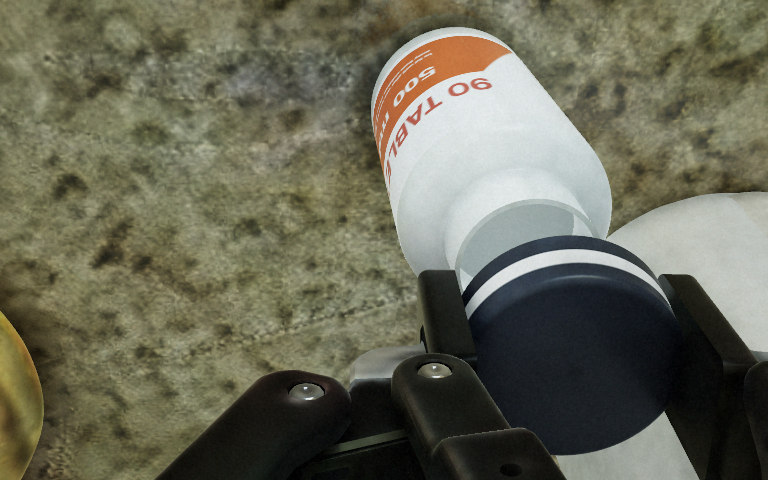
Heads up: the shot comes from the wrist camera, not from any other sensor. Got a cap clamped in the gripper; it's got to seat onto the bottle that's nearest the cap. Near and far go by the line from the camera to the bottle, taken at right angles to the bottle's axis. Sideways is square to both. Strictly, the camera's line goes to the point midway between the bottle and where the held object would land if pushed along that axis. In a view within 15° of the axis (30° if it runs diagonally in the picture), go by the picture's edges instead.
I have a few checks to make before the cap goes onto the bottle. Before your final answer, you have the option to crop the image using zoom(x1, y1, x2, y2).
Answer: zoom(430, 150, 760, 480)
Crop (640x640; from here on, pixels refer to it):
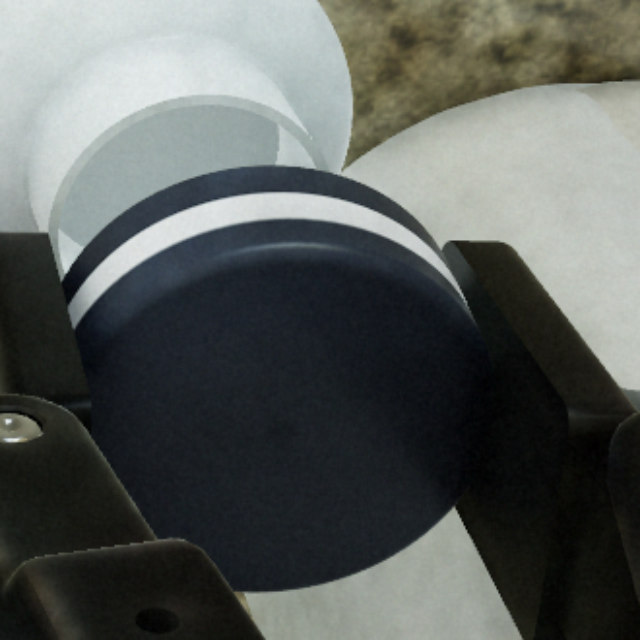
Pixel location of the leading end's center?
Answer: (249, 341)
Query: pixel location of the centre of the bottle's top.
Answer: (192, 226)
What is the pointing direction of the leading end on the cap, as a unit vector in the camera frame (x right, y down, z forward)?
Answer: [0.00, -0.50, 0.87]
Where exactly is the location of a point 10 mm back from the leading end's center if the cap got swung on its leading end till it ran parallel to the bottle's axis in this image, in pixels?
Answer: (278, 400)
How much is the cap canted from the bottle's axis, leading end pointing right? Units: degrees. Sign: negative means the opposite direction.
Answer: 6.1
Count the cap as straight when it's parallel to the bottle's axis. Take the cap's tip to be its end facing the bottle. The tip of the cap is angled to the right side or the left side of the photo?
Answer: It is angled to the right side.
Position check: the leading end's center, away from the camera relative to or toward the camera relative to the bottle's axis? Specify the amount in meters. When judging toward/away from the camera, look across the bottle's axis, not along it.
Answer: 0.000 m
